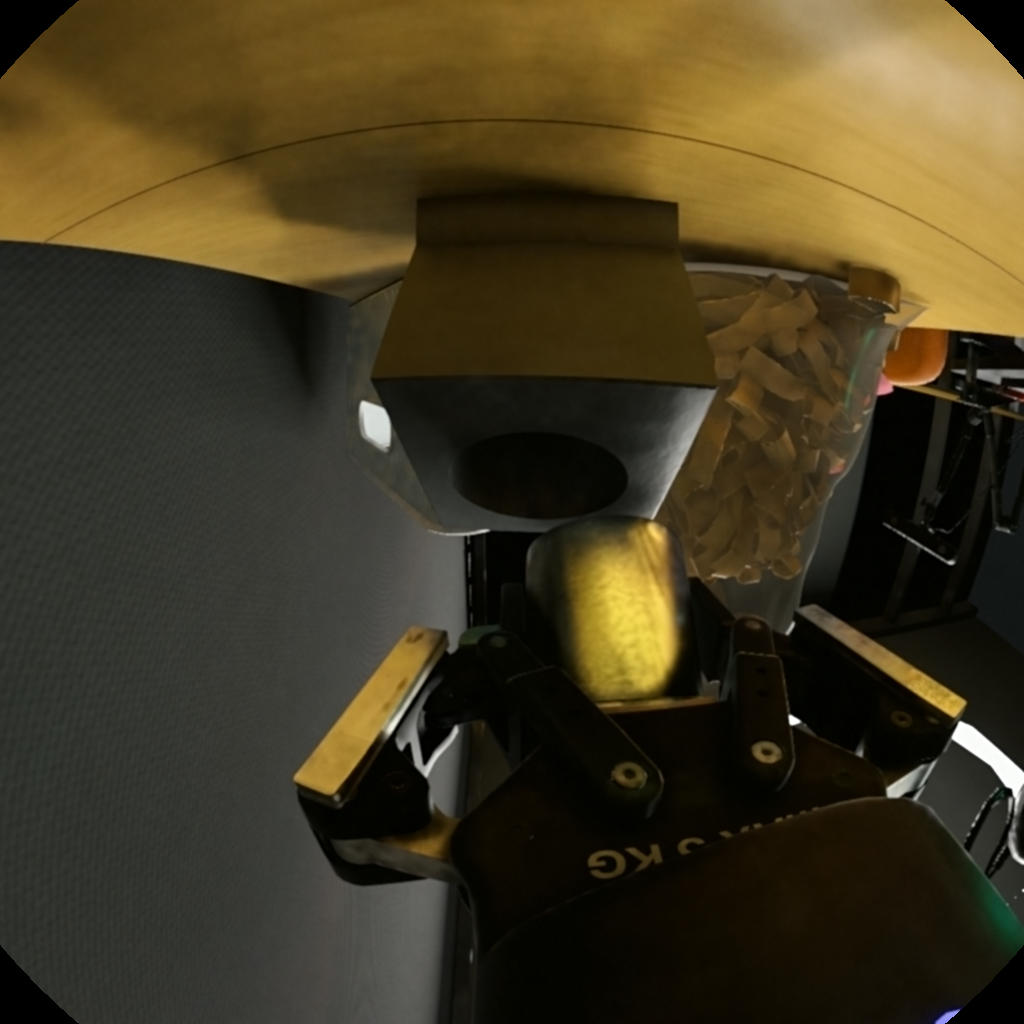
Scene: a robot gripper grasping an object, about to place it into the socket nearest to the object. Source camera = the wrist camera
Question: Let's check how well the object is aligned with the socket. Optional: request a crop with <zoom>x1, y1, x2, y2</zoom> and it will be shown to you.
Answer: <zoom>310, 320, 800, 810</zoom>
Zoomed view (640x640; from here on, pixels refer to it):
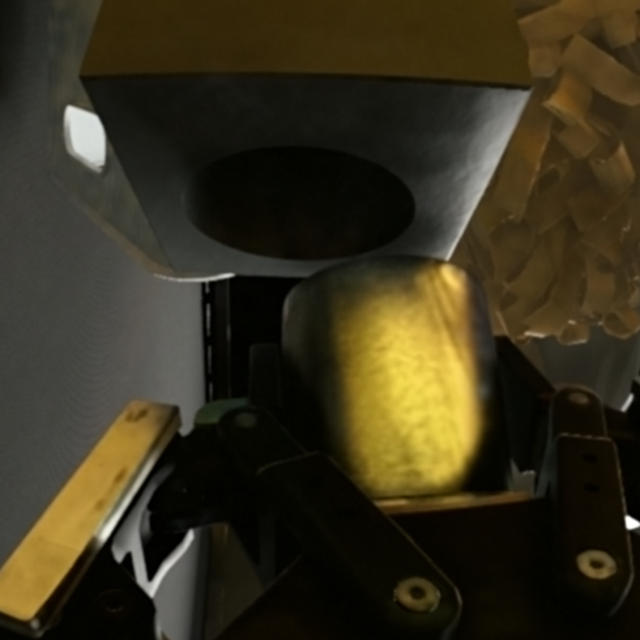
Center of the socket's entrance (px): (298, 213)
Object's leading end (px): (384, 298)
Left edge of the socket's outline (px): (182, 213)
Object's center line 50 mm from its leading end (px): (394, 478)
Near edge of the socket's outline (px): (288, 146)
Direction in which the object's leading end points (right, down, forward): [0.01, -0.88, 0.48]
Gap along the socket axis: 14 mm
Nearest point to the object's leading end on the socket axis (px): (296, 263)
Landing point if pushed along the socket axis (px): (383, 253)
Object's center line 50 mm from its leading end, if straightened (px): (382, 479)

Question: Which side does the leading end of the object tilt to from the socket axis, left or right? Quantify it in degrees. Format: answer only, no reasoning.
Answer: Left, 3°

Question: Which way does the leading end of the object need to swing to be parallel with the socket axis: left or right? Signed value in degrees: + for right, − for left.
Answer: +3

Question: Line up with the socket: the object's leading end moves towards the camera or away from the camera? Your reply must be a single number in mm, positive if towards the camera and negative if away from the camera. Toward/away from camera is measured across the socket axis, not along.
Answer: +24

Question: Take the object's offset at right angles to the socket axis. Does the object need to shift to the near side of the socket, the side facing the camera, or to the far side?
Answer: near

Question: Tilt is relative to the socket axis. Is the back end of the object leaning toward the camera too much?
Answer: Yes
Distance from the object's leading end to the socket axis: 34 mm
